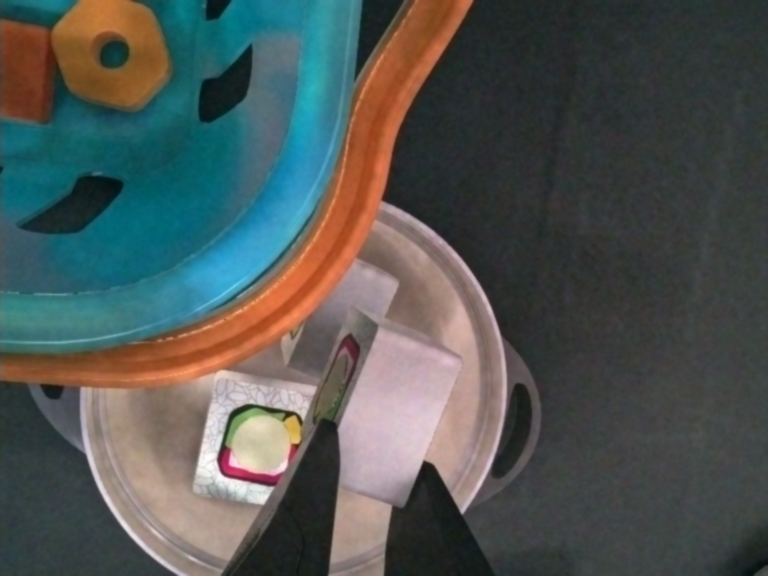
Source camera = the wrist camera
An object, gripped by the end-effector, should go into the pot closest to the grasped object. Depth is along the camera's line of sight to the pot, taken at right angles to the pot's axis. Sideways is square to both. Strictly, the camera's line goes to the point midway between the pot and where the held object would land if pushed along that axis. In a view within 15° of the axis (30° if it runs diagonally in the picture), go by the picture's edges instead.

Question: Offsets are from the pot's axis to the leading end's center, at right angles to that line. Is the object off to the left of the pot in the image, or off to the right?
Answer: It's off to the right.
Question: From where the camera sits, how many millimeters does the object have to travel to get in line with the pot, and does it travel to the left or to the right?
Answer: 14.8 mm, to the left
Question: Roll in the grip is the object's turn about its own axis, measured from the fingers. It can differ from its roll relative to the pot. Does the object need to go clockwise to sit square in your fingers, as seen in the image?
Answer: Yes
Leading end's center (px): x=360, y=381
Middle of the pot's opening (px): x=307, y=400
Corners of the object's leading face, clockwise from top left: x=350, y=304, x=421, y=332, x=371, y=456, x=299, y=431
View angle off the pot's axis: 16 deg
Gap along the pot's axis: 3.8 mm
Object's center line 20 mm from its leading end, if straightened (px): x=376, y=400
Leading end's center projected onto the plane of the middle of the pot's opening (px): x=358, y=378
